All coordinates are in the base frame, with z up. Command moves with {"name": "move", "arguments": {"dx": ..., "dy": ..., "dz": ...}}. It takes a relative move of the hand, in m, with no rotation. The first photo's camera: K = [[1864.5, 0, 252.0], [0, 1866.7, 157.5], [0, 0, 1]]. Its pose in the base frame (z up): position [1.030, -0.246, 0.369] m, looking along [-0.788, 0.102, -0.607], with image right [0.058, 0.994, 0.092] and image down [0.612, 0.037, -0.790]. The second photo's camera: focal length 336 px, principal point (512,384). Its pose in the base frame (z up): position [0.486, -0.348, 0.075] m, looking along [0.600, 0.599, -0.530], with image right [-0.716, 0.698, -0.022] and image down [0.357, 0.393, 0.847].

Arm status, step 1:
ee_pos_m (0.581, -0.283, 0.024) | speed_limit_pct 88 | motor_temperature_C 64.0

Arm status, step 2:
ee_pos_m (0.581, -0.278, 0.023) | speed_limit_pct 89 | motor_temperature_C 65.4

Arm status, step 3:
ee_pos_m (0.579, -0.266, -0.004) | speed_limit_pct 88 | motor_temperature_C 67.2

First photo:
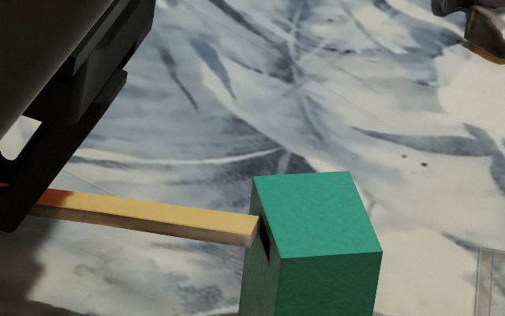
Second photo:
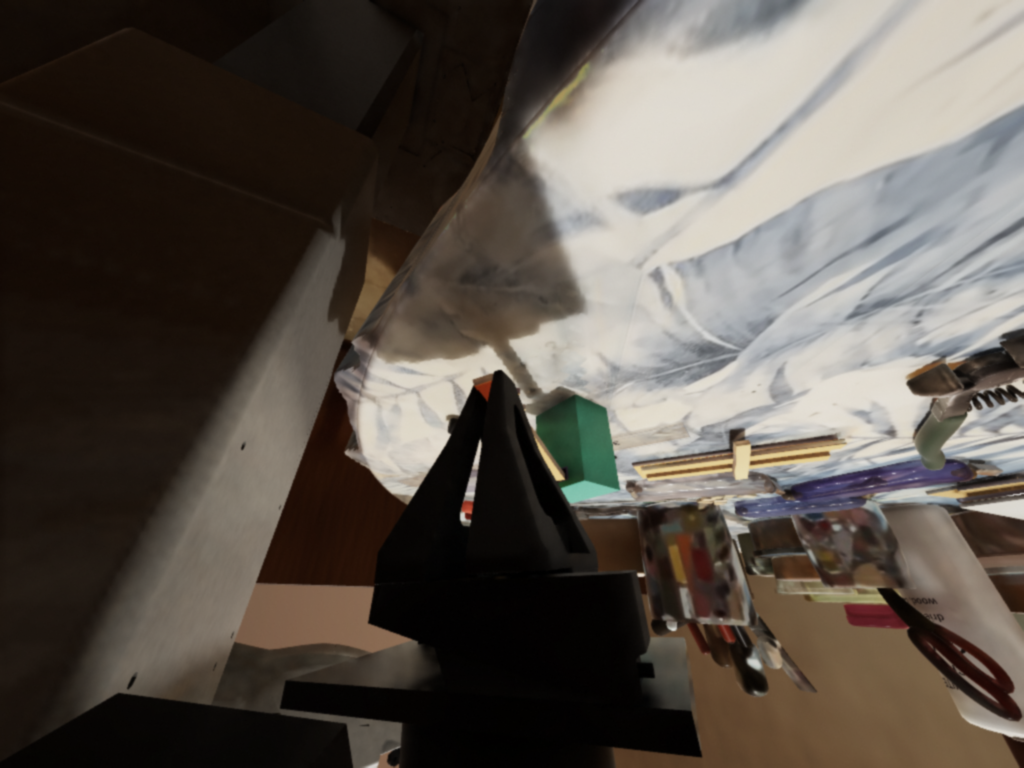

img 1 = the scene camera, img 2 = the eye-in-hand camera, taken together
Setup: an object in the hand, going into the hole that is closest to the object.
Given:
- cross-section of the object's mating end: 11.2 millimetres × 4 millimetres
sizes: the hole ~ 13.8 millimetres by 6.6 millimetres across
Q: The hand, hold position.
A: {"name": "move", "arguments": {"dx": 0.000, "dy": 0.000, "dz": 0.000}}
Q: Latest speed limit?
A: 88%
